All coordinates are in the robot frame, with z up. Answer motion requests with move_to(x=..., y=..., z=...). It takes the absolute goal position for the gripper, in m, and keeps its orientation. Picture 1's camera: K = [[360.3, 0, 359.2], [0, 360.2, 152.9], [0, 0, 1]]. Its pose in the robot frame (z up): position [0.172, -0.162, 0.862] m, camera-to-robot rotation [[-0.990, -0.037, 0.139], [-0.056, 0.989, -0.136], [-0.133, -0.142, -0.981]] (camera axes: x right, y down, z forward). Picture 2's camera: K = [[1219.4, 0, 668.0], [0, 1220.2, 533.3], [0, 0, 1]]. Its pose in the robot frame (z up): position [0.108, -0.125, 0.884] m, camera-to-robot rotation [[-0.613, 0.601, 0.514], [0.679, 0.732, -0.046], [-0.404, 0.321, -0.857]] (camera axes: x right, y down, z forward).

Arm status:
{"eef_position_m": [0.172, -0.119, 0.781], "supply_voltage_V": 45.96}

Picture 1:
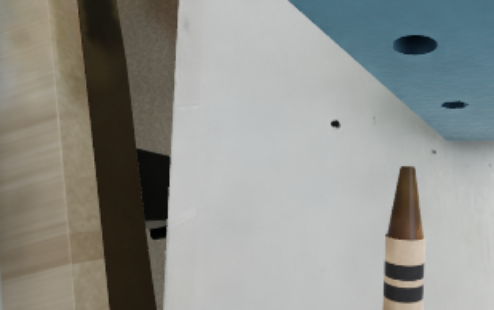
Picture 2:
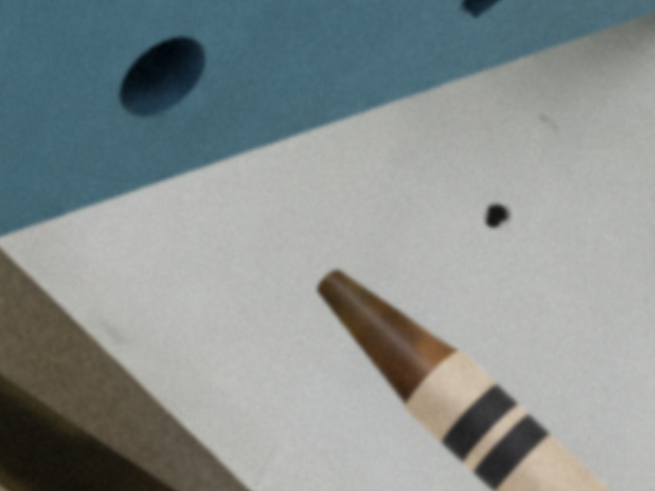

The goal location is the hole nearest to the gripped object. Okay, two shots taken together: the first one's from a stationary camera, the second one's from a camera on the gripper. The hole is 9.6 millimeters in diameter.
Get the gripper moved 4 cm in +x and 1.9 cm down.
move_to(x=0.212, y=-0.119, z=0.762)
